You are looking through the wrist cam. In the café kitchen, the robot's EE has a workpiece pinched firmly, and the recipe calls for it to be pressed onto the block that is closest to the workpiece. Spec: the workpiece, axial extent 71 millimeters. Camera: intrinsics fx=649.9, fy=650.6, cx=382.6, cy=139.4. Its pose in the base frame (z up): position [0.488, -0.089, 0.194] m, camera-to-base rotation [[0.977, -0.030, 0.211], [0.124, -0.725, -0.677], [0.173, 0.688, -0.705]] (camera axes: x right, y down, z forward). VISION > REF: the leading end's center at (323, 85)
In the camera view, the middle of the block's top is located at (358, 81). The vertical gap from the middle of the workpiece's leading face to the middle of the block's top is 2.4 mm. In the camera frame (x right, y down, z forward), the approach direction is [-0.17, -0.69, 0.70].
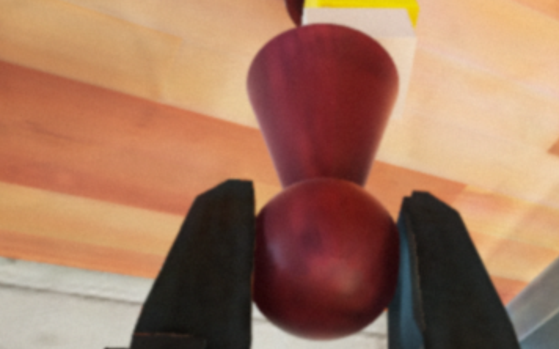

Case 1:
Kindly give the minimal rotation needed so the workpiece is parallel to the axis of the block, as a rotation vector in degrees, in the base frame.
[0, 6, 0]
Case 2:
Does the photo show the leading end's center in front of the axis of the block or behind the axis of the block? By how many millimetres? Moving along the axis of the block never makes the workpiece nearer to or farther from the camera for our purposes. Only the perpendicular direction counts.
In front, 3 mm
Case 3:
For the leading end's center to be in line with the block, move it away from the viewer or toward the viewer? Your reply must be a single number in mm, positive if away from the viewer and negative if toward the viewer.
+3
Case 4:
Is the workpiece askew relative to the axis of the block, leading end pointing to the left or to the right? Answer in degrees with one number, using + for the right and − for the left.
+6
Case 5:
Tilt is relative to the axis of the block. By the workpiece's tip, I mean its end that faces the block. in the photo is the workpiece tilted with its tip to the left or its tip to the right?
right
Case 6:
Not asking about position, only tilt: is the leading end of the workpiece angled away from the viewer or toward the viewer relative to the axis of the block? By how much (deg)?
Away, 1 degree
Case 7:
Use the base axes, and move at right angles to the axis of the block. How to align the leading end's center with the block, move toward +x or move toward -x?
+x
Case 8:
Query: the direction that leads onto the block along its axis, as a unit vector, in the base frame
[0.00, 0.00, -1.00]
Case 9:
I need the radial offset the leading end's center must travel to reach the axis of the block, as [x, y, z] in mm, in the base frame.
[9.7, -0.9, 0.0]
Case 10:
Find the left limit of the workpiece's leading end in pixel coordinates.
(249, 95)
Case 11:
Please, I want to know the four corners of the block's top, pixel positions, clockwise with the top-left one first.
(307, 36), (419, 37), (402, 120), (302, 123)
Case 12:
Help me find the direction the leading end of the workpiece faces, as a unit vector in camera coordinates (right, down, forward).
[-0.07, -0.69, 0.72]
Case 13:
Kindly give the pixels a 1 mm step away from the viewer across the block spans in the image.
2.9
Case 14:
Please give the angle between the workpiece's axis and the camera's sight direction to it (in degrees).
39 degrees
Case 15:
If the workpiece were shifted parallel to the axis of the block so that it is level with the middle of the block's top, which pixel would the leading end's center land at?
(322, 79)
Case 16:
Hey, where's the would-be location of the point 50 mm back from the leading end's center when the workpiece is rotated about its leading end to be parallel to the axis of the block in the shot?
(349, 237)
